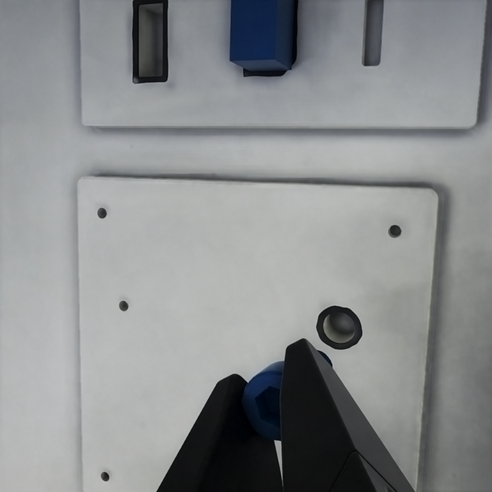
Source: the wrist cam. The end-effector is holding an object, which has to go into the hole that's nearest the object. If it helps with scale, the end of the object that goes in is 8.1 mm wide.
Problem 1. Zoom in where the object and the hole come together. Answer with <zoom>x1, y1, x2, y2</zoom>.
<zoom>260, 280, 390, 410</zoom>
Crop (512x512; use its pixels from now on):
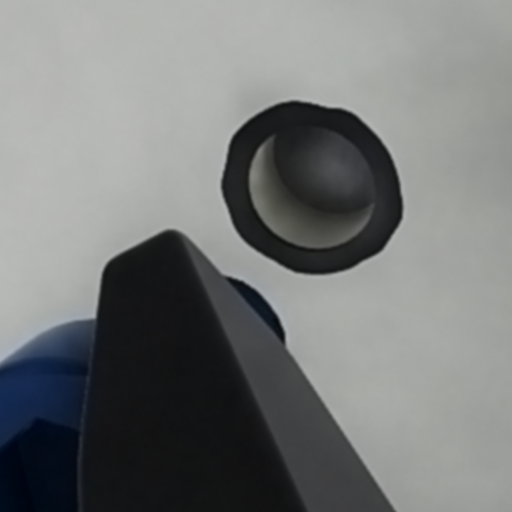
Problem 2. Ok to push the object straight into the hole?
Not yet. Tilt the object's tail end 2 degrees right and 4 degrees down in the image, pivoting on its leading end. Then push it straight in.
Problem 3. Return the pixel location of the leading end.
(217, 342)
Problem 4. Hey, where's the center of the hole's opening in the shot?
(310, 188)
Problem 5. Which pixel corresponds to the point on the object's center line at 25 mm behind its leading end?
(78, 477)
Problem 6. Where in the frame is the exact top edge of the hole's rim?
(311, 125)
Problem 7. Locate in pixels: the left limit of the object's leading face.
(148, 333)
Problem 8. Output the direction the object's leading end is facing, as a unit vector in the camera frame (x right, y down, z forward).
[0.37, -0.05, 0.93]
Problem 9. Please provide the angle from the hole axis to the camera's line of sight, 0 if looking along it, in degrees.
19 degrees
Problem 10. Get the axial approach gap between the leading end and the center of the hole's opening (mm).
31.7 mm
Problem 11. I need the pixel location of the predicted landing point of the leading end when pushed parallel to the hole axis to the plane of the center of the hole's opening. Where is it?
(315, 193)
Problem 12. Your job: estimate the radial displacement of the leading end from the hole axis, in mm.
0.5 mm
